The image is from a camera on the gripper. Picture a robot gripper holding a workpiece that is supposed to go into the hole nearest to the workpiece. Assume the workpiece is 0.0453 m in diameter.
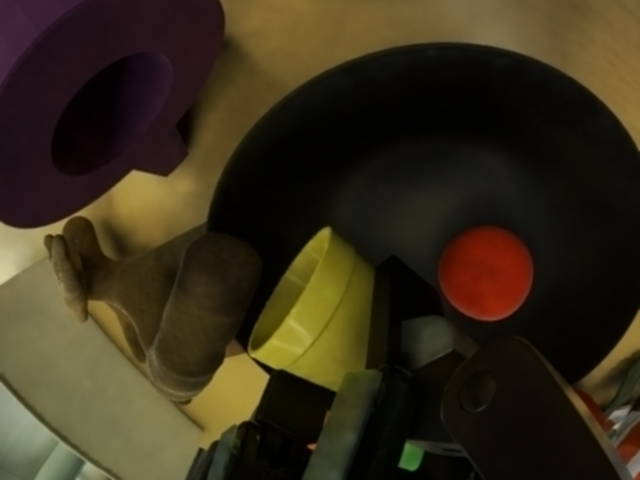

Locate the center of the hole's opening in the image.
(115, 117)

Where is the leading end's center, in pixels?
(286, 288)

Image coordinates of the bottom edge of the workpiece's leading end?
(246, 351)

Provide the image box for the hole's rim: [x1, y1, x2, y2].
[50, 51, 173, 176]

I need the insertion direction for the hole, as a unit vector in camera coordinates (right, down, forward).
[-0.70, -0.68, -0.22]

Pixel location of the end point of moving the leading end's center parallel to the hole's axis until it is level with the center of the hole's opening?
(117, 121)

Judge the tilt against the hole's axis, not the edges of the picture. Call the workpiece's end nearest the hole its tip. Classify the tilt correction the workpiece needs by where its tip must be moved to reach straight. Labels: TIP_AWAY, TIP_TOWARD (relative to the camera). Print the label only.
TIP_TOWARD

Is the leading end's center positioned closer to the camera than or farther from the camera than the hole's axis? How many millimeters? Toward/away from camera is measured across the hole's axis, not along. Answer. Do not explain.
farther, 2.3 mm

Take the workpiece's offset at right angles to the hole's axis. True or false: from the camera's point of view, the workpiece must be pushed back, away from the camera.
False
